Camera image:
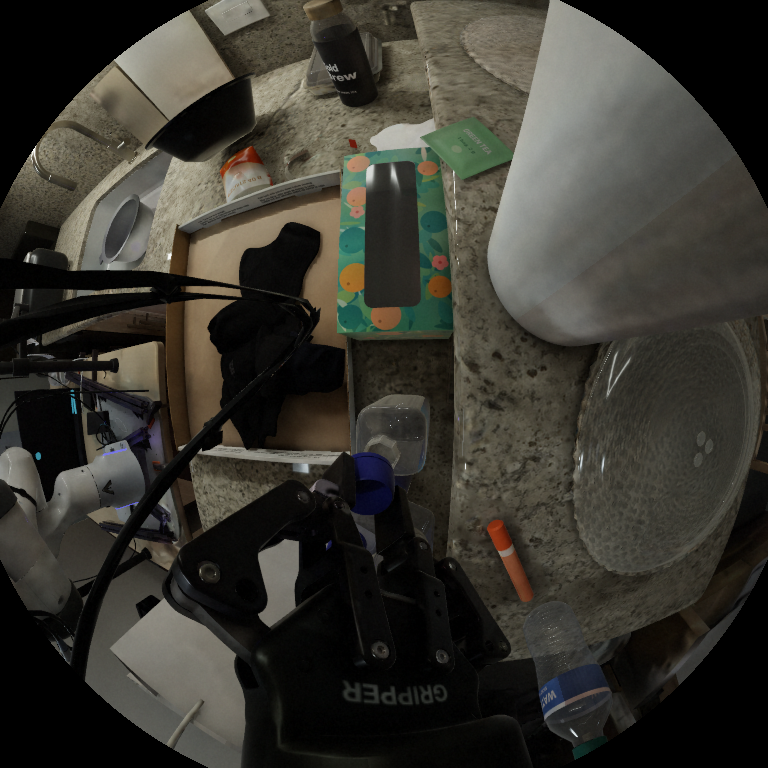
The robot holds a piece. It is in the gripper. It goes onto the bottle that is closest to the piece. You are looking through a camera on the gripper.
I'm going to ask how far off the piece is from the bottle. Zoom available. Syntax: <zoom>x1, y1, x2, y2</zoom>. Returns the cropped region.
<zoom>310, 410, 430, 530</zoom>
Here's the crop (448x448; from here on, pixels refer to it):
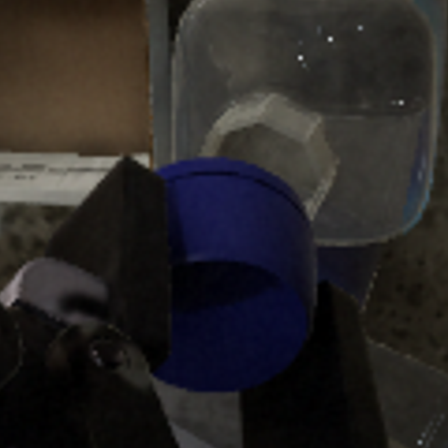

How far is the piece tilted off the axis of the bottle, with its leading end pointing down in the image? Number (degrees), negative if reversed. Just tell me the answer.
-16

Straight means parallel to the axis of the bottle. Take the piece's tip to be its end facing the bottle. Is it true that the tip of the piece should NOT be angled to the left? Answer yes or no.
yes
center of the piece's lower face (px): (209, 239)
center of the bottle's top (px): (257, 182)
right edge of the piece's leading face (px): (312, 230)
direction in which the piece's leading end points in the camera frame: [-0.09, -0.32, 0.94]
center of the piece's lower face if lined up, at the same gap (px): (211, 252)
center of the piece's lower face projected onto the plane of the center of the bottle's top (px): (256, 171)
